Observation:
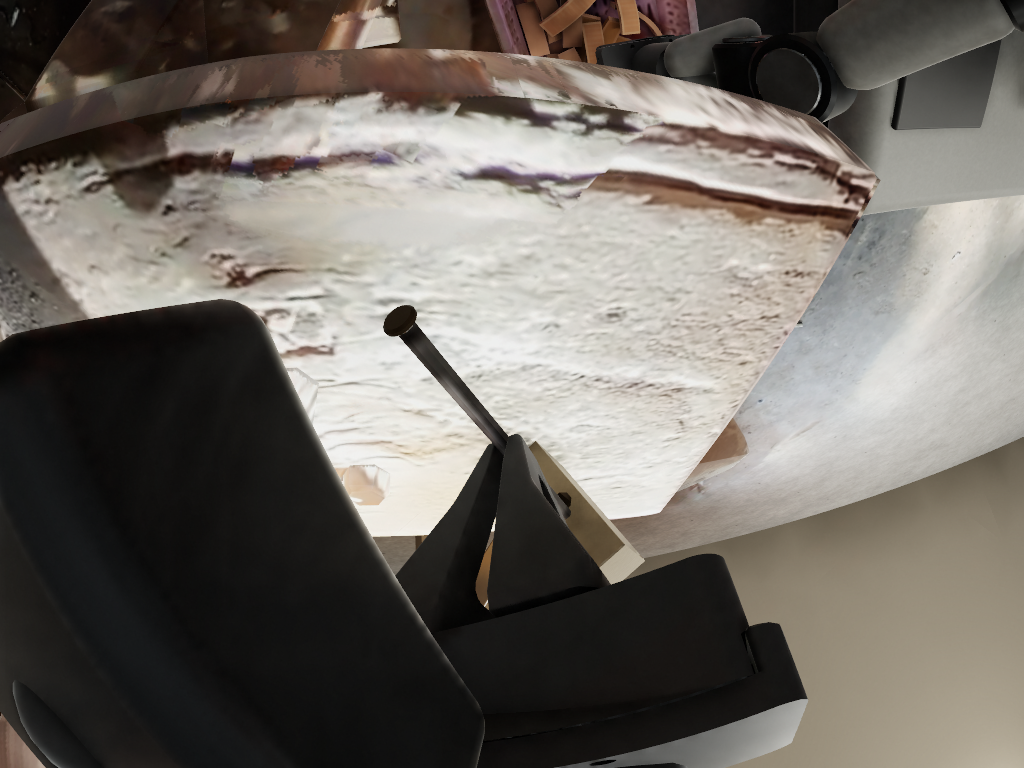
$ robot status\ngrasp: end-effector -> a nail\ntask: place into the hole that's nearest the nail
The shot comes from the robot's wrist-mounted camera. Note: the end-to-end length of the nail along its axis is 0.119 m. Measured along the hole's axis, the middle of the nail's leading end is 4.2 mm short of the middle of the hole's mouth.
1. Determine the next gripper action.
Tilt the nail's rear end 4.1° to the left and 4.0° toward the bottom of the picture, pivoting on its leading end. Shift the nail 3.0 mm to the left and 7.0 mm toward the top of the picture. Then guide it straight in.
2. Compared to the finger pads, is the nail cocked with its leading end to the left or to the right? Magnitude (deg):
Right, 0.1°
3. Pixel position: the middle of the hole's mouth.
(561, 501)
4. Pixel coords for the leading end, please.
(565, 513)
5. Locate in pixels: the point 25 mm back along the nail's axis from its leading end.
(543, 489)
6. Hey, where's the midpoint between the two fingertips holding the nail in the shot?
(511, 450)
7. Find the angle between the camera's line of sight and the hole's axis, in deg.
29.3°
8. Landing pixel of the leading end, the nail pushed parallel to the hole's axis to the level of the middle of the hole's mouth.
(569, 516)
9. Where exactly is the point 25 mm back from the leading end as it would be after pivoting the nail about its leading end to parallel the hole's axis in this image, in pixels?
(539, 494)
